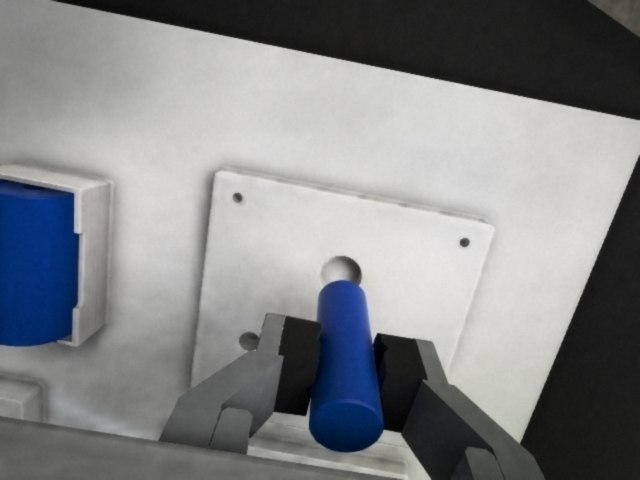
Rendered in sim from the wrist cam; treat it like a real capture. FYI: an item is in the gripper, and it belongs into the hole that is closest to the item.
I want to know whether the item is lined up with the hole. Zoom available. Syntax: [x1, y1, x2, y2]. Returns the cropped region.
[190, 160, 490, 460]
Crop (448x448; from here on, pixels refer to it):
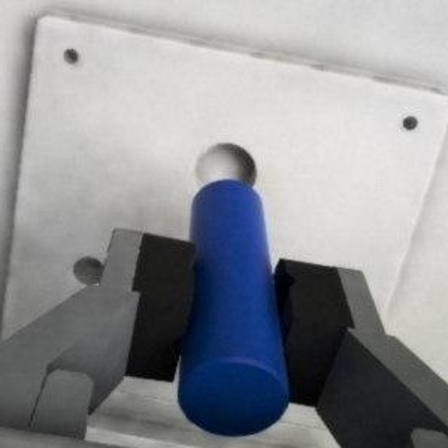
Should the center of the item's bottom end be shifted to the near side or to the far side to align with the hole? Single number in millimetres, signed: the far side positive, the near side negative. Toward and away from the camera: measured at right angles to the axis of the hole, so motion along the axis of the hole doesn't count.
3
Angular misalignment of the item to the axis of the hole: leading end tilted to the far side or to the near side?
Near side
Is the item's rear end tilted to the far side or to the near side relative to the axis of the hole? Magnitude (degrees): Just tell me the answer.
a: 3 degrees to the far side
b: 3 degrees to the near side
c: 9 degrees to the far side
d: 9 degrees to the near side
c
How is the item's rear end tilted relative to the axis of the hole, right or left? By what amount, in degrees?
Left, 1 degree
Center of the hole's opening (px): (224, 173)
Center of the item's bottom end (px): (227, 209)
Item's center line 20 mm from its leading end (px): (228, 268)
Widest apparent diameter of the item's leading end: 72 px
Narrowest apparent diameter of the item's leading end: 61 px
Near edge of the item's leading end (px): (225, 178)
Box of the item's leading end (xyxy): [190, 178, 263, 239]
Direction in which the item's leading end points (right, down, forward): [0.03, -0.41, 0.91]
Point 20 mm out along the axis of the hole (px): (225, 203)
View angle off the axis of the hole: 21 degrees
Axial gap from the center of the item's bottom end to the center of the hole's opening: 30 mm
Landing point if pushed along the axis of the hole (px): (224, 163)
